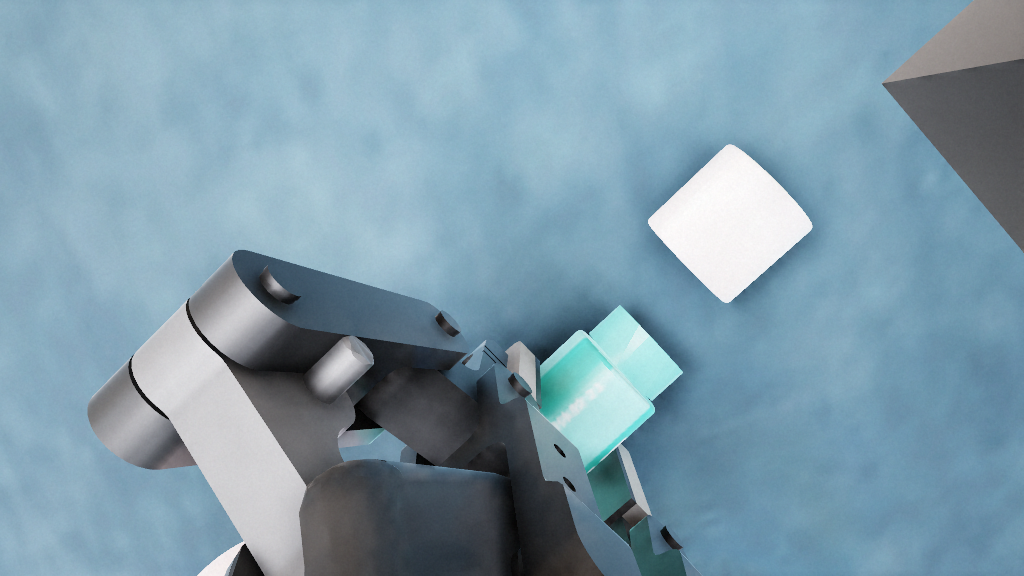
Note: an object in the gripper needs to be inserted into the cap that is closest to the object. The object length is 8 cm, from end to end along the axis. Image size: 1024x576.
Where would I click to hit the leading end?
[651, 338]
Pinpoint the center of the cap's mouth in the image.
[686, 262]
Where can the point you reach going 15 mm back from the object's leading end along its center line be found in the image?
[603, 382]
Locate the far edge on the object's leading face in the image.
[650, 337]
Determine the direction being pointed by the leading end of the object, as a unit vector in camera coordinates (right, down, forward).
[0.72, -0.69, -0.08]
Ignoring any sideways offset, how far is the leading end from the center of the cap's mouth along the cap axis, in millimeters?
17.5 mm
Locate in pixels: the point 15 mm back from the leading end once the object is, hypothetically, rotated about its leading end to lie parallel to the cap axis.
[603, 380]
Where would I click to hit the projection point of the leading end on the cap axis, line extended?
[629, 314]
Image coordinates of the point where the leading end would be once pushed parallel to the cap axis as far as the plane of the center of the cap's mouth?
[708, 286]
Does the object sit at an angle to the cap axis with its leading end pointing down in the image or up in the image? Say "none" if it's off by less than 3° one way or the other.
none
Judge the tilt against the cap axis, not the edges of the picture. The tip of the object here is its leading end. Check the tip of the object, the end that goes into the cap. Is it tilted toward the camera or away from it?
Away from it
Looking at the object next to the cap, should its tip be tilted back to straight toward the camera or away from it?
Its tip should be tilted back toward the camera.
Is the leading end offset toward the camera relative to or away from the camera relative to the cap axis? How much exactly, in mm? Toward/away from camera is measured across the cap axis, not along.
Hard to tell from this view: probably between 17.0 mm toward and 3.0 mm away. I'd look again from closer, or from another side.
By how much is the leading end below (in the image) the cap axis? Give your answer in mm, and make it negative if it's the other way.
7.3
